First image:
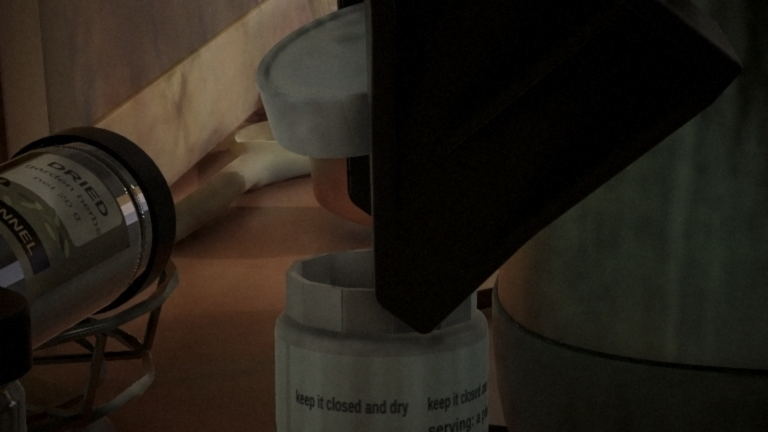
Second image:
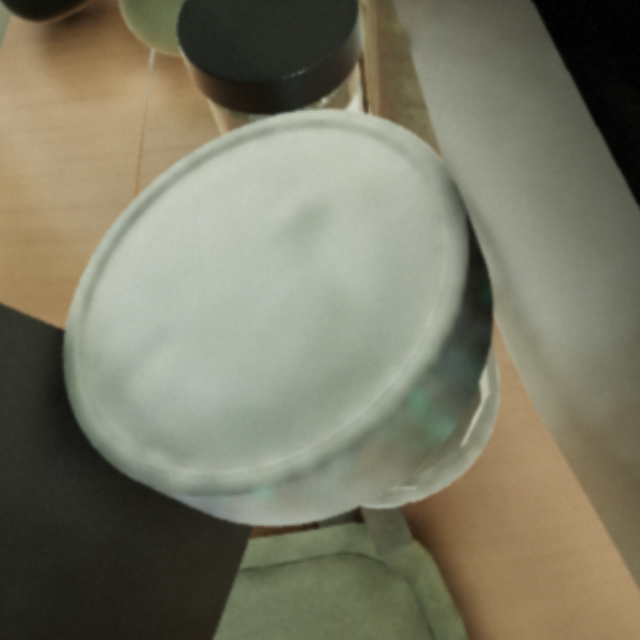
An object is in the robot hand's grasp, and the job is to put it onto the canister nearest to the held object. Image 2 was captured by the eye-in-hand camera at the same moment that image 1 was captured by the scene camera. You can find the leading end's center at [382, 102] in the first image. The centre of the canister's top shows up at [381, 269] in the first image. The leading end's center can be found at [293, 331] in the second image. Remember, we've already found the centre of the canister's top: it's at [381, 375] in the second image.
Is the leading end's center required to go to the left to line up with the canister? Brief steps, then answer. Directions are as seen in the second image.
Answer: Leading end at [293, 331], canister at [381, 375]
Gap along the axis ≈ 33.1 mm
Pushed straight on, it lands at [322, 390]
Its miss has a component of 60.7 px to the left
Scale that way ≈ 6.62 px/mm
Offset = 60.7 / 6.62 = 9.2 mm
Answer: no
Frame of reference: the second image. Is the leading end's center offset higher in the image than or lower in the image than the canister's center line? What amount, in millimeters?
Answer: lower, 1.5 mm
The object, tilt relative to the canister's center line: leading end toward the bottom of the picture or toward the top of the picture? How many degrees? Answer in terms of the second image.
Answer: down, 13°
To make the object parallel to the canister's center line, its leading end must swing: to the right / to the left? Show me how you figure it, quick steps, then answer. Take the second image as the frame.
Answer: Leading end at [293, 331]
10 mm back along its center line: [248, 282]
If it were straight, that would be at [278, 300]
The difference has a component of 30.8 px to the left
At about 10.87 px/mm, that's 30.8 / 10.87 = 2.8 mm
Its top leans asin(2.8 / 10) = 16° that way, so its leading end points to the right
Answer: left
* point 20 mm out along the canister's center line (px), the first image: [381, 164]
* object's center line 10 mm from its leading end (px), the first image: [368, 54]
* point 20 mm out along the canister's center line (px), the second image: [381, 342]
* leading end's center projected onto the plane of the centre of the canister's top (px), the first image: [383, 280]
